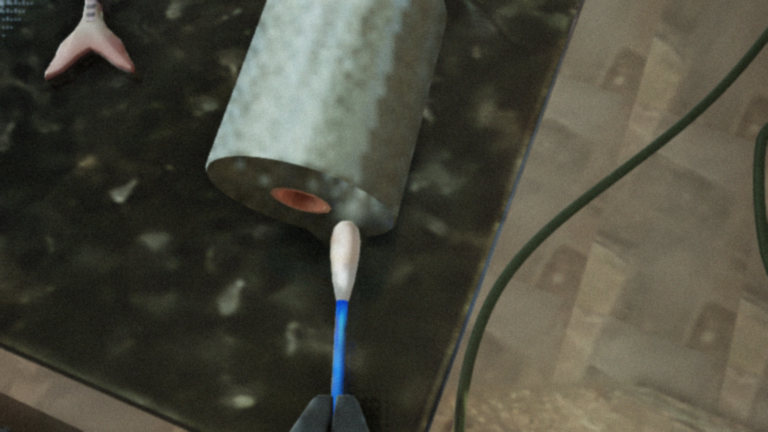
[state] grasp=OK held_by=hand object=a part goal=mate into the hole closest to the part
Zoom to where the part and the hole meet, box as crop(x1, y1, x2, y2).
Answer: crop(200, 150, 440, 390)
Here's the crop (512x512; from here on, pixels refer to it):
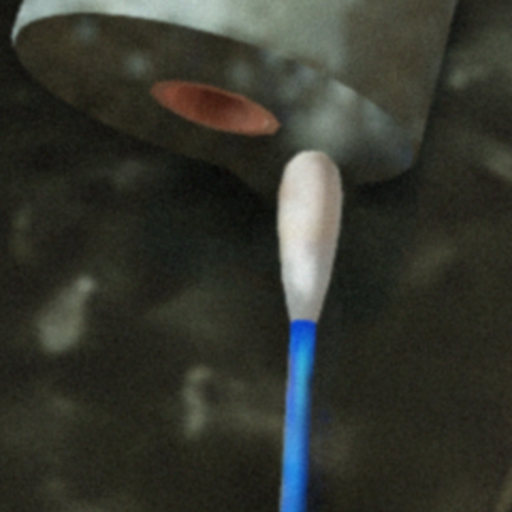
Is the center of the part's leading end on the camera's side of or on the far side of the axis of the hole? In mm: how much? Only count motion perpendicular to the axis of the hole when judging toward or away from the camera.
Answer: Far side, 2.4 mm
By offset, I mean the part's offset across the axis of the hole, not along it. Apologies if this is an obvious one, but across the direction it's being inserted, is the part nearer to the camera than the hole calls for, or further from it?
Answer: further
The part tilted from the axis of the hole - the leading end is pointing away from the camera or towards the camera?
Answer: Away
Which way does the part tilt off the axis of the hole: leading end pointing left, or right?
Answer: Left
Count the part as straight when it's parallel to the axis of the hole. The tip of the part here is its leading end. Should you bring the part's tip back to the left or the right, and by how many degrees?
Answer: The right, 11°
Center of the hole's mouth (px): (215, 108)
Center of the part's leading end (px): (312, 153)
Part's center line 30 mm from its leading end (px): (295, 476)
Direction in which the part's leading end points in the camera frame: [0.02, -0.92, 0.40]
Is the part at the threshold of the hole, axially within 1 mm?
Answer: Yes
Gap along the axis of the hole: 0.7 mm
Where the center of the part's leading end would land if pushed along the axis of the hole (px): (314, 146)
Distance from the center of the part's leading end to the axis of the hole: 10.2 mm
